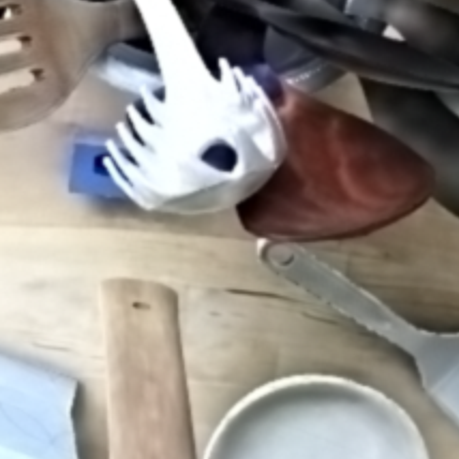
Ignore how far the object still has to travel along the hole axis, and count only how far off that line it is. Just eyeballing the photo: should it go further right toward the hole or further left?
It should go further right.

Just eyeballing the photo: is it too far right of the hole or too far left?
It's too far left.

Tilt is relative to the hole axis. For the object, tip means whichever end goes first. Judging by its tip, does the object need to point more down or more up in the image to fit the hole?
down

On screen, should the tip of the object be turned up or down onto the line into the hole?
down

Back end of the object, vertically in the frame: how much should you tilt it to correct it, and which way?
7°, up

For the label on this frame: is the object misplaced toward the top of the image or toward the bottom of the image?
Bottom

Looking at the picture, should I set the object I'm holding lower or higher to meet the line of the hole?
higher

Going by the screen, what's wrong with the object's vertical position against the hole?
It's low
